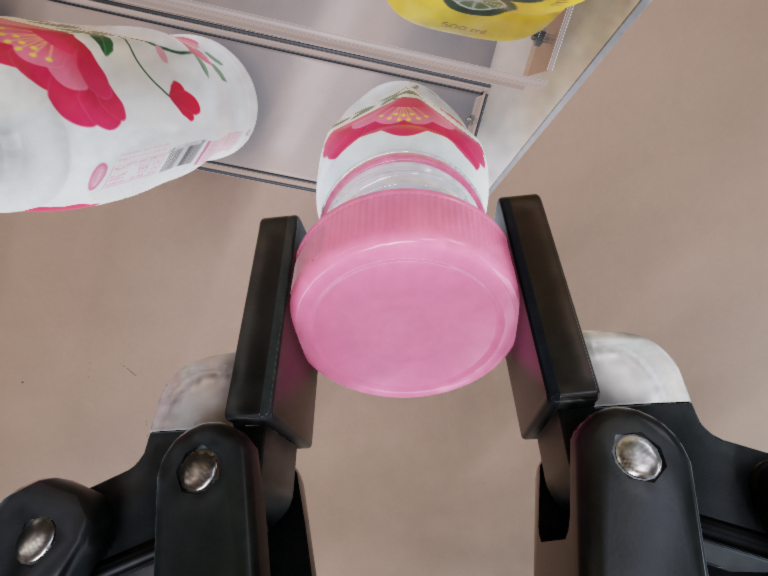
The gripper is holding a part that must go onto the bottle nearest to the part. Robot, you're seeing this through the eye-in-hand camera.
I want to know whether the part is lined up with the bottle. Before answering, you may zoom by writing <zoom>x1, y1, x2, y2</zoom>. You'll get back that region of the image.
<zoom>210, 150, 610, 550</zoom>
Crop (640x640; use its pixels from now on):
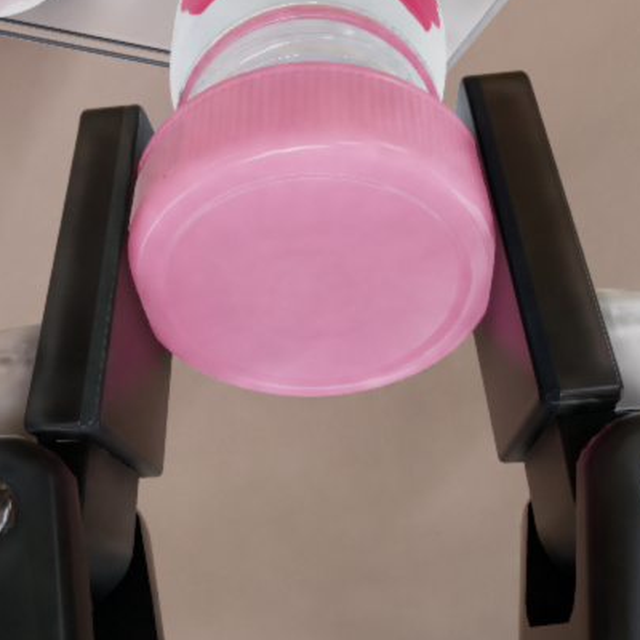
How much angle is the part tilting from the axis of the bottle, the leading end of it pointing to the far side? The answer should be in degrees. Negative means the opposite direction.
-15
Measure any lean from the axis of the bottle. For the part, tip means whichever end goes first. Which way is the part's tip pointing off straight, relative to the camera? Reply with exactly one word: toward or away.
toward
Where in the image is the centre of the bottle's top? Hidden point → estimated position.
(309, 179)
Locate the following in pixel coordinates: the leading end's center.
(309, 218)
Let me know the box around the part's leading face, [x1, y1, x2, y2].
[132, 60, 488, 330]
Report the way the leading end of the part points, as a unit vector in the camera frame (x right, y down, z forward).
[0.01, -0.67, 0.75]
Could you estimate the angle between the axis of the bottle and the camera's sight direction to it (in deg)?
23 deg
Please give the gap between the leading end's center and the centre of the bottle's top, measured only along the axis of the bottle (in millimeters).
12.6 mm
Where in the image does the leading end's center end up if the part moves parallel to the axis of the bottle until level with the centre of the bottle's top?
(308, 176)
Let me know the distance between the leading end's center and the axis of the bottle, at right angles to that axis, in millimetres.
0.4 mm
